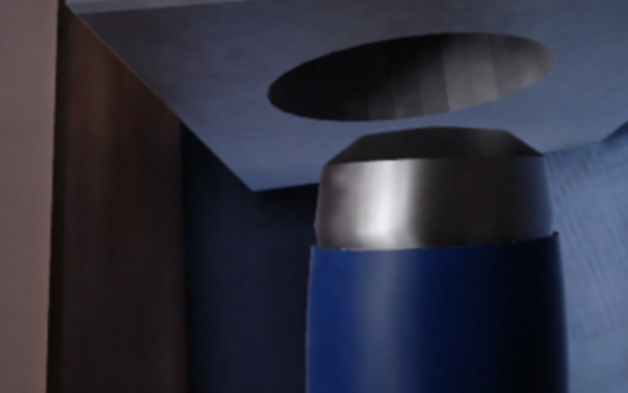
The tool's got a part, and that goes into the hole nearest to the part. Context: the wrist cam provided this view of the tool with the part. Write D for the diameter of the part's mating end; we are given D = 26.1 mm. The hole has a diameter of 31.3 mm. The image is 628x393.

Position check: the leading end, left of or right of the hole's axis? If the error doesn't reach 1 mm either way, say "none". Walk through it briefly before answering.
Leading end at x=435, y=125, hole at x=415, y=83
Gap along the axis ≈ 4.6 mm
Pushed straight in, it lands at x=429, y=85
Its miss has a component of 13.7 px right
Scale that way ≈ 9.0 px/mm
Offset = 13.7 / 9.0 = 1.5 mm
So: right
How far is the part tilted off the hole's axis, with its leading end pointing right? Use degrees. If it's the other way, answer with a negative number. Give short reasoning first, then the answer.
Leading end at x=435, y=125
20 mm back along its center line: x=439, y=317
If it were straight, that would be at x=460, y=317
The difference has a component of 21.1 px left
At about 9.75 px/mm, that's 21.1 / 9.75 = 2.2 mm
Its tail end leans asin(2.2 / 20) = 6° that way, so its leading end points right
So: 6
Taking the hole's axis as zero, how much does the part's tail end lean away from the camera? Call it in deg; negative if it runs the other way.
8
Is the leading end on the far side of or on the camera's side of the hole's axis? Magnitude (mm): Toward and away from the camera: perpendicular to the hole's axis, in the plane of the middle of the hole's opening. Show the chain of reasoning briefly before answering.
Leading end at x=435, y=125, hole at x=415, y=83
Gap along the axis ≈ 4.6 mm
Pushed straight in, it lands at x=429, y=85
Its miss has a component of 3.9 px away from the camera
Scale that way ≈ 2.45 px/mm
Offset = 3.9 / 2.45 = 1.6 mm
So: far side, 1.6 mm
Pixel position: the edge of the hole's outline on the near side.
x=408, y=36
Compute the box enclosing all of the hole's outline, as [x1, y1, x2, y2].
[266, 32, 554, 121]
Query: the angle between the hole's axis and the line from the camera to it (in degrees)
74 deg
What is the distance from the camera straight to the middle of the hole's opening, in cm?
8.2 cm
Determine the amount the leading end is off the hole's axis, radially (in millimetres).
2.2 mm
